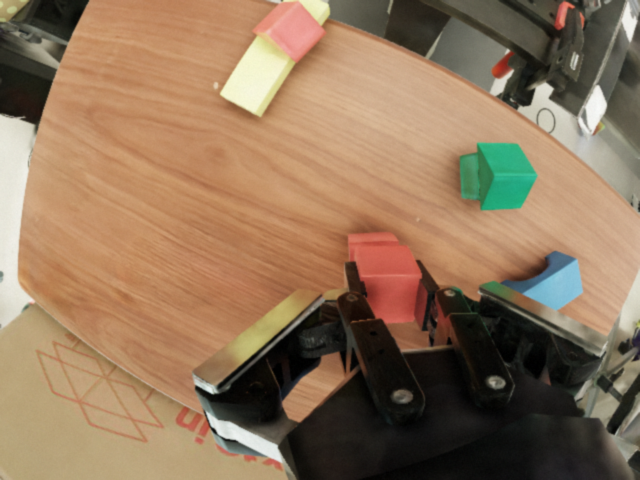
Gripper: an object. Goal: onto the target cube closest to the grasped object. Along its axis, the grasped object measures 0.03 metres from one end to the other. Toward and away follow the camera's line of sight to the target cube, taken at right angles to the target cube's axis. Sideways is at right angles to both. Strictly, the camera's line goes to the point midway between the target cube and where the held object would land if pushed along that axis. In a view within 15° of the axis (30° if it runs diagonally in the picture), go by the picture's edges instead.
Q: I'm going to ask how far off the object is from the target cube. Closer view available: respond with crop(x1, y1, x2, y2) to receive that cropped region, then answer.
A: crop(350, 210, 450, 310)
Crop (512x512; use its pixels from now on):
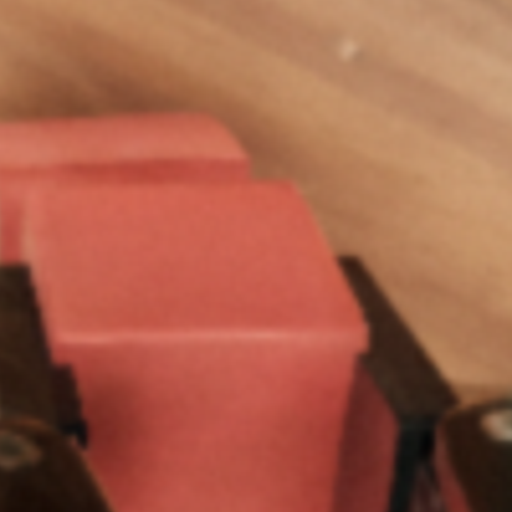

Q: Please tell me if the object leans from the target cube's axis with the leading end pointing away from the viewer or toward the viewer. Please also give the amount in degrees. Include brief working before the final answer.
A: If it were straight, the object would be seen about 17° from end-on
It's seen about 32° from end-on
Its tail end leans 32 - 17 = 15° away from the viewer, so its leading end points toward the viewer
=> toward, 15°

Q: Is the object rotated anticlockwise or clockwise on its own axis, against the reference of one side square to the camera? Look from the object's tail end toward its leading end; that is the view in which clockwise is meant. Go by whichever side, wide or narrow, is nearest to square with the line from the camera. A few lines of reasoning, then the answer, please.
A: Across its leading end, its midline runs from (19, 301) to (281, 294)
Square to the camera, that would run from (24, 338) to (279, 256)
So it's rolled about 19° clockwise
=> clockwise

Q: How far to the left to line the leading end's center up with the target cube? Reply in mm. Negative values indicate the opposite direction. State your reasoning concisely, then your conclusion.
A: Leading end at (152, 298), target cube at (128, 289)
Gap along the axis ≈ 6.9 mm
Pushed straight on, it lands at (145, 281)
Its miss has a component of 18.0 px to the right
Scale that way ≈ 8.86 px/mm
Offset = 18.0 / 8.86 = 2.0 mm
=> 2.0

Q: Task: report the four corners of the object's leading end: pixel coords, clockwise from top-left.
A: (23, 182), (295, 177), (267, 402), (14, 410)

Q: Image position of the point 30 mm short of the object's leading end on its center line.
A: (202, 461)

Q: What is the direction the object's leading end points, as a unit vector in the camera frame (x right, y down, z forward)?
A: [0.00, -0.43, 0.90]

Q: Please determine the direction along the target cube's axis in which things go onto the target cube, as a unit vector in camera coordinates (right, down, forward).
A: [0.07, -0.18, 0.98]

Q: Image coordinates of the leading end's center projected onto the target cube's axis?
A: (135, 305)
